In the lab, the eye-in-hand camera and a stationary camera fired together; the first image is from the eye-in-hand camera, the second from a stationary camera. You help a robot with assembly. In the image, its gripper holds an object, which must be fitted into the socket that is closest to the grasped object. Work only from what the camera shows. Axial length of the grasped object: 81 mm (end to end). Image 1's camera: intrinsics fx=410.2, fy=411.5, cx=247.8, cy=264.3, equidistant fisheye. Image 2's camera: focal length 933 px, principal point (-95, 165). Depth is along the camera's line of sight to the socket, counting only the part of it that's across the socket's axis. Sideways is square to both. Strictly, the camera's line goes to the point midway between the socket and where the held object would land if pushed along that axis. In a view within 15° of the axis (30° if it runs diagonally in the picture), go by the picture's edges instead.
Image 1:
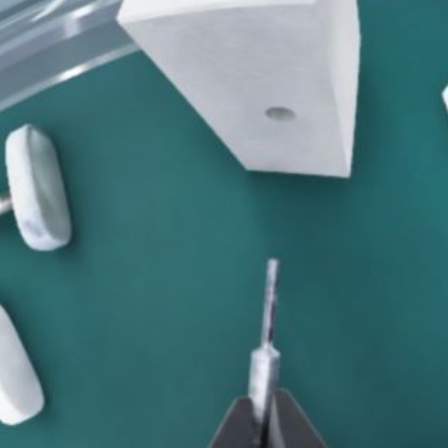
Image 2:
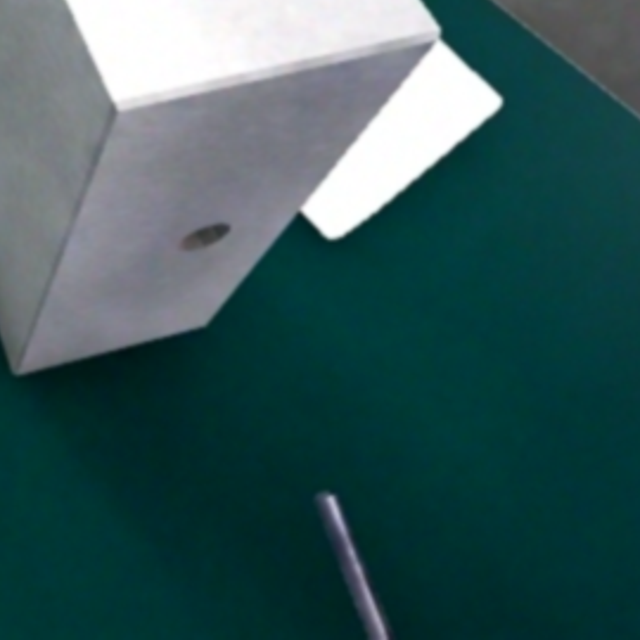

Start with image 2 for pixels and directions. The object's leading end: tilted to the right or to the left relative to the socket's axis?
Right
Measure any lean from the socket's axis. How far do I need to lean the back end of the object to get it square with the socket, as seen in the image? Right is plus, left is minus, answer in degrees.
4°
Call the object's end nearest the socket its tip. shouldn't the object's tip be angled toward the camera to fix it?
no
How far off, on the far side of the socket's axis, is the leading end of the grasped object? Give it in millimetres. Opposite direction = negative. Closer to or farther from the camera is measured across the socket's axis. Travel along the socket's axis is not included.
4.7
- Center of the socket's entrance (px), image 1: (280, 114)
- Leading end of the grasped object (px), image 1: (274, 258)
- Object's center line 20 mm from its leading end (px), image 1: (265, 357)
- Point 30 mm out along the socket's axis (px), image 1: (258, 261)
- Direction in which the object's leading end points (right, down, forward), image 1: [0.08, -0.99, -0.09]
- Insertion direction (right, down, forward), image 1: [0.16, -0.98, 0.09]
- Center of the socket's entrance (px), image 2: (203, 237)
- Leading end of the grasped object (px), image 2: (323, 492)
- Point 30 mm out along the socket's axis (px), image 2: (331, 502)
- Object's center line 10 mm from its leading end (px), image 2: (363, 594)
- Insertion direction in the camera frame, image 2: [-0.26, -0.83, 0.49]
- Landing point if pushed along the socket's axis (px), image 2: (207, 250)
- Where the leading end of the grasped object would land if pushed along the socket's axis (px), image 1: (293, 124)
